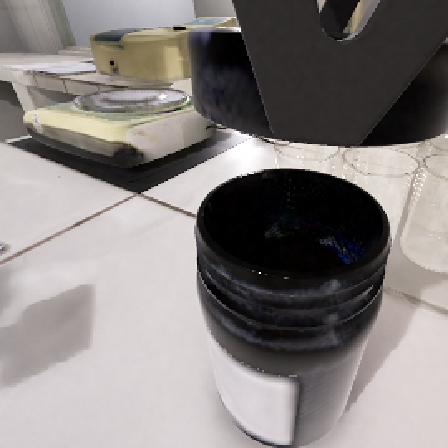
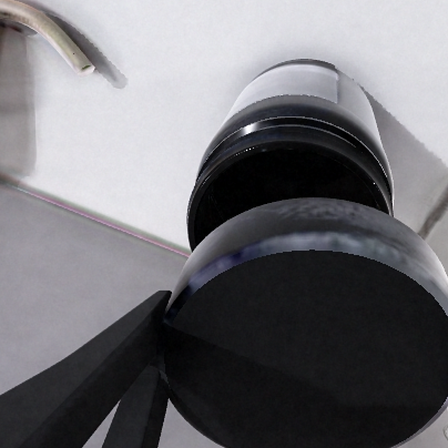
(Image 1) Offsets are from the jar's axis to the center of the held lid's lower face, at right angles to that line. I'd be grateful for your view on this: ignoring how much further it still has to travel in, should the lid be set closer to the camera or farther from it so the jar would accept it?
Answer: closer

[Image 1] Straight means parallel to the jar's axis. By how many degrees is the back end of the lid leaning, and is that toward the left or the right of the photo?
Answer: 2°, toward the right.

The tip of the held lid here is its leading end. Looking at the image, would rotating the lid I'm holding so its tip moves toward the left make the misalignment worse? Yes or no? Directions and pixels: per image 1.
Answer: Yes

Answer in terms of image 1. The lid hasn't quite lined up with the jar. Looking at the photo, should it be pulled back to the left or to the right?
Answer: It should be pulled back to the left.

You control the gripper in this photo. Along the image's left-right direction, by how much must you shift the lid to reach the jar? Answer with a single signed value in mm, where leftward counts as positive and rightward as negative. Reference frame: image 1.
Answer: +4.7 mm

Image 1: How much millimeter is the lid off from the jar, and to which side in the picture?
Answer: 4.7 mm to the right
